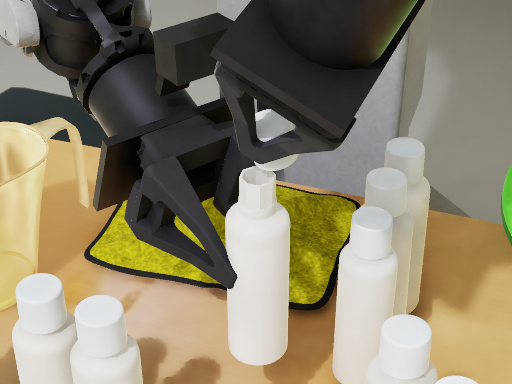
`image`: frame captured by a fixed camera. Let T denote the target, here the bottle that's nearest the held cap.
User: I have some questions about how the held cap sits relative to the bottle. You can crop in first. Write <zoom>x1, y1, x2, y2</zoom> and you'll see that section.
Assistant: <zoom>230, 90, 340, 200</zoom>
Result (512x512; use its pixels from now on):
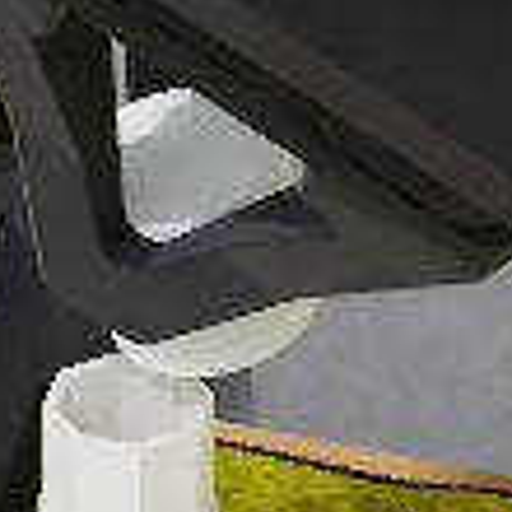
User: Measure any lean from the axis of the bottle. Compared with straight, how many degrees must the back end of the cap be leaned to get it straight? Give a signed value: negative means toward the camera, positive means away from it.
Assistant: +9°
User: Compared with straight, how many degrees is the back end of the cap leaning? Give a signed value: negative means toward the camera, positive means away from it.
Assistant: -9°
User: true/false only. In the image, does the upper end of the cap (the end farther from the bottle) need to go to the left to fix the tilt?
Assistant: false
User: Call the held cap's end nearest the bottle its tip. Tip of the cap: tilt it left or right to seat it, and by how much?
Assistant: Left by 13°
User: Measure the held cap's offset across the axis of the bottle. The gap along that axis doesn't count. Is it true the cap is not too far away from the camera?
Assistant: No
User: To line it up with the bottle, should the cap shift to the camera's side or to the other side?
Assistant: the camera's side
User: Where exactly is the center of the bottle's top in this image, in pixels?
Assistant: (128, 400)
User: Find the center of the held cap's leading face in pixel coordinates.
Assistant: (216, 303)
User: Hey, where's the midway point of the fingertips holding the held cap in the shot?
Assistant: (139, 224)
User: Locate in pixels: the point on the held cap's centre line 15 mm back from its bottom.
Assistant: (187, 207)
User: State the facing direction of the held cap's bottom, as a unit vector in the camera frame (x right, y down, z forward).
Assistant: [0.23, 0.70, 0.68]
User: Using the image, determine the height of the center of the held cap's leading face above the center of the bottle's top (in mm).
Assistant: 9.2
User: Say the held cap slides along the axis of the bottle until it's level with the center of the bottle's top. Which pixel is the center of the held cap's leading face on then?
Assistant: (215, 368)
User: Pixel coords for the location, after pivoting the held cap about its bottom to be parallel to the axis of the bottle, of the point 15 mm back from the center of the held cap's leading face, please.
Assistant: (218, 192)
